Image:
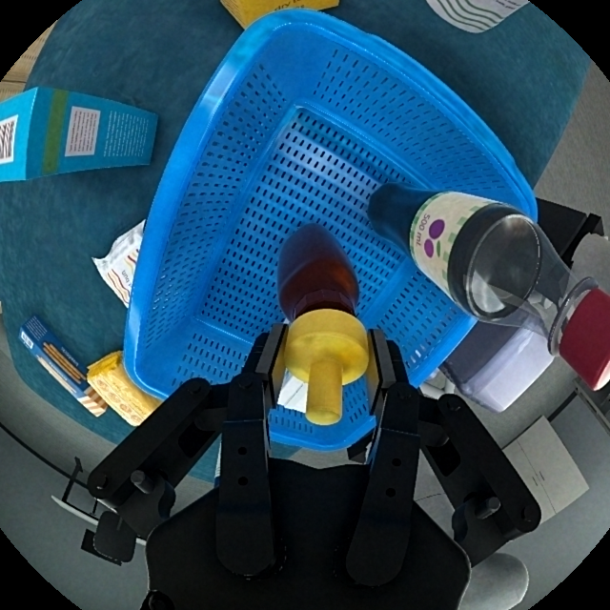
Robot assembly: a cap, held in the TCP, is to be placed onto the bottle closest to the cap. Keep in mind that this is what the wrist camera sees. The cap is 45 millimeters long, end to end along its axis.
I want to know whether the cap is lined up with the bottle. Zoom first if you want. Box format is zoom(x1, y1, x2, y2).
zoom(240, 280, 430, 470)
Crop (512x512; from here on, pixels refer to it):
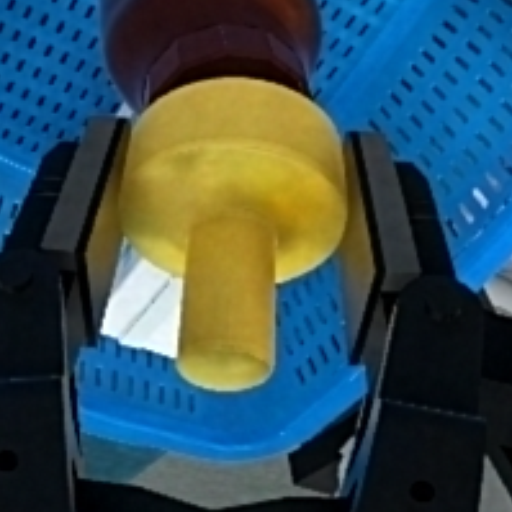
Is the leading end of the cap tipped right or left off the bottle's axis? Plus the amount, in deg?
right, 10°
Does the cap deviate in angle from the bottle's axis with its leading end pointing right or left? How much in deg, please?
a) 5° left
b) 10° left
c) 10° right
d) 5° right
c
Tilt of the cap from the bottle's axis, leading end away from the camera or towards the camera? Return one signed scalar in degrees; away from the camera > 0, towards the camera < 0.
-8
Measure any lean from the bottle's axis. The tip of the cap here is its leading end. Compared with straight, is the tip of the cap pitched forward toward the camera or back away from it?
The tip is pitched forward toward the camera.
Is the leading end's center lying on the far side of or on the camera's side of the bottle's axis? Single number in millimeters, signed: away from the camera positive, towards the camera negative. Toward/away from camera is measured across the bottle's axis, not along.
+2.5
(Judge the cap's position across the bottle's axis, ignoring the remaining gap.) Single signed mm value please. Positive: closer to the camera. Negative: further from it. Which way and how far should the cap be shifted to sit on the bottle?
2.5
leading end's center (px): x=235, y=159
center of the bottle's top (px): x=231, y=126
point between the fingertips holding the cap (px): x=234, y=182
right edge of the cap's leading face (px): x=342, y=149
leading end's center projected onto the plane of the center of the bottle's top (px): x=230, y=137
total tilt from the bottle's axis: 13°
